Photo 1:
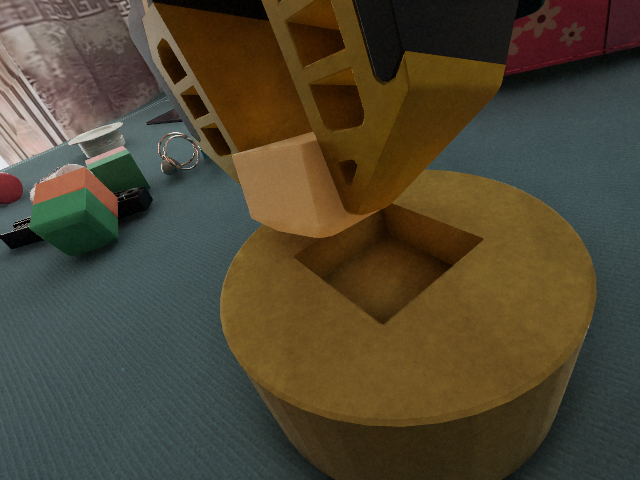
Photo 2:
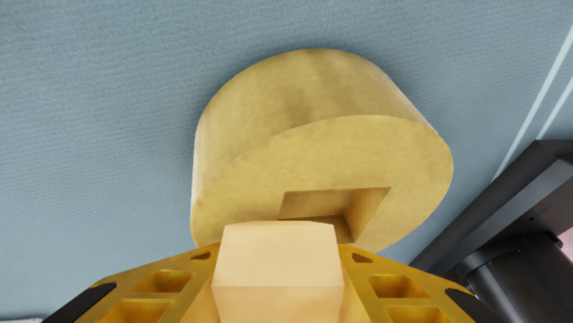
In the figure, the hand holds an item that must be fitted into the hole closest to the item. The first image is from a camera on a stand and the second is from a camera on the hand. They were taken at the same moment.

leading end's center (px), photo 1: (328, 218)
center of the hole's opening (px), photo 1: (381, 248)
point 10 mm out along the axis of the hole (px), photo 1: (377, 218)
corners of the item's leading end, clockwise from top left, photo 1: (266, 231), (329, 201), (392, 204), (326, 242)
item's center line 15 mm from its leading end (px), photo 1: (316, 169)
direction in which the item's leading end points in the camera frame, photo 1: [0.22, 0.91, 0.35]
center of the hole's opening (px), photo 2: (325, 221)
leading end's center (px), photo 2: (280, 246)
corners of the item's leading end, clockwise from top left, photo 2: (236, 218), (323, 218), (317, 269), (244, 270)
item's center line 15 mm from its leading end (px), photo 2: (279, 287)
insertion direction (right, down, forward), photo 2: [-0.19, -0.71, 0.68]
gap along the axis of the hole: 5.8 mm
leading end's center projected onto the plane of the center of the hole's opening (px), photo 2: (277, 231)
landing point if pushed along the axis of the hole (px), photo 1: (332, 233)
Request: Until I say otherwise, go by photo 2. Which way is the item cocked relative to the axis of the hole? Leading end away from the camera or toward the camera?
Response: away
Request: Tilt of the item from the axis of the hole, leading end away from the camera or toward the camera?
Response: away
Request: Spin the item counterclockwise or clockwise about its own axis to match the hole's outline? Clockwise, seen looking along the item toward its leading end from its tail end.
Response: clockwise
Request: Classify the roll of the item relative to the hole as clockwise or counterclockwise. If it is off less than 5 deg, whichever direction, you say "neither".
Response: counterclockwise
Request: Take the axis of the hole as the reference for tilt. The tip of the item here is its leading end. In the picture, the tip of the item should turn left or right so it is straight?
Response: left
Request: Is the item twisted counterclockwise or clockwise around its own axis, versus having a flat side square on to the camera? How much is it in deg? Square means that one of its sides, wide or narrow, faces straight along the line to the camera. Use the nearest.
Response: 2 deg counterclockwise
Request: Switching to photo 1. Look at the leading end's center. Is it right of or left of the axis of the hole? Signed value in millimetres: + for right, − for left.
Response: -13.2
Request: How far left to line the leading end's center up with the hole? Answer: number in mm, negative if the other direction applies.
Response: -13.2
